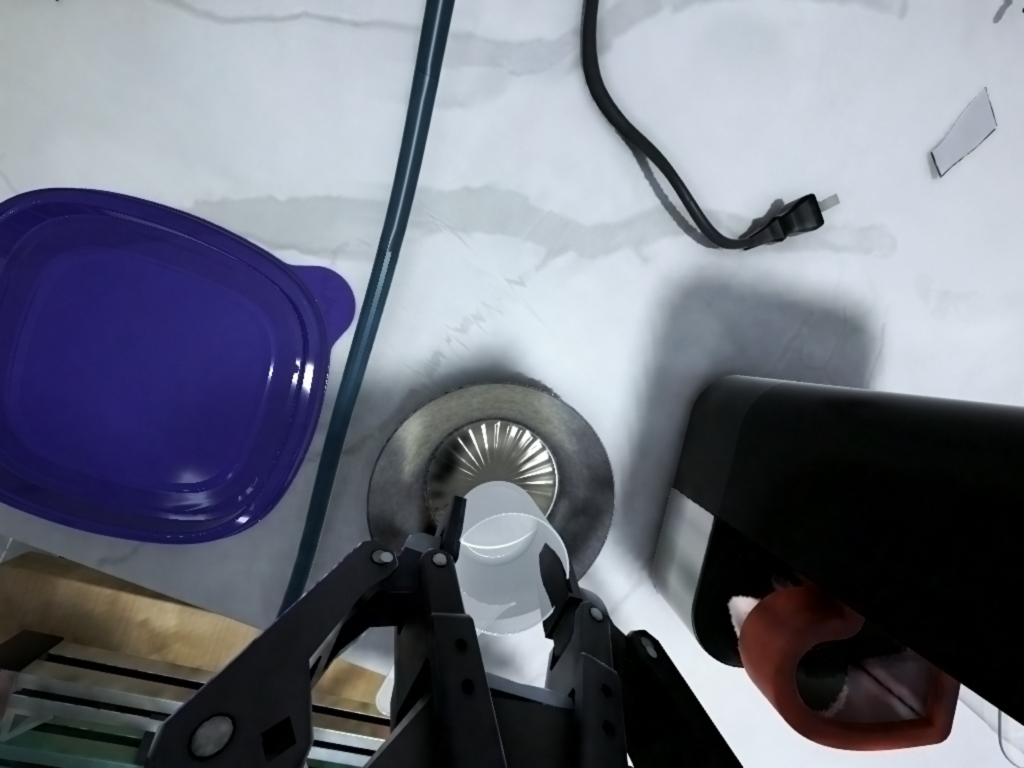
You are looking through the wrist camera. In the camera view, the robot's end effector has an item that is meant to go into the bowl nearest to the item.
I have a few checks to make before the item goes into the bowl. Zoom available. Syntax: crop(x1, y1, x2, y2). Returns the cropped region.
crop(290, 270, 720, 700)
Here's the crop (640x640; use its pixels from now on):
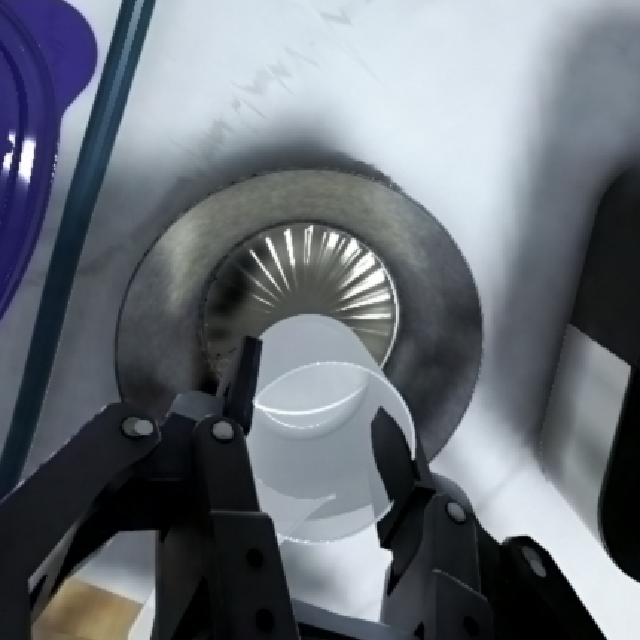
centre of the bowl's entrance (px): (307, 350)
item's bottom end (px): (306, 373)
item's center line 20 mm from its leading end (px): (313, 401)
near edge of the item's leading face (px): (296, 314)
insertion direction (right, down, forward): [-0.12, -0.11, 0.99]
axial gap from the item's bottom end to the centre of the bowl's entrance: 4.5 mm
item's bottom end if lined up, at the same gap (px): (308, 356)
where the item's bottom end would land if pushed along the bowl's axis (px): (305, 367)
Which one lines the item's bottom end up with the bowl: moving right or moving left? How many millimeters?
1.6 mm right
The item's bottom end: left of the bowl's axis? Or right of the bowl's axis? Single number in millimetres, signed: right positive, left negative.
-1.6
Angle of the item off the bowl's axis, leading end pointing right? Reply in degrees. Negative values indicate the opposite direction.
-2
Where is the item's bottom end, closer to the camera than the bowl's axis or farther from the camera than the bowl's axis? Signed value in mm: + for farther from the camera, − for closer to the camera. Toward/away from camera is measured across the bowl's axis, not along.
+6.0
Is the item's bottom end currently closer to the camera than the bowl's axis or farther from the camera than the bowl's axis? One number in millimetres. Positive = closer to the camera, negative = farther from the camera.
-6.0
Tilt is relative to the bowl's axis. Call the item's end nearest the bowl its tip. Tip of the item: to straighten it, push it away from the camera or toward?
Toward
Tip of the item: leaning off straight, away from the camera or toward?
Away
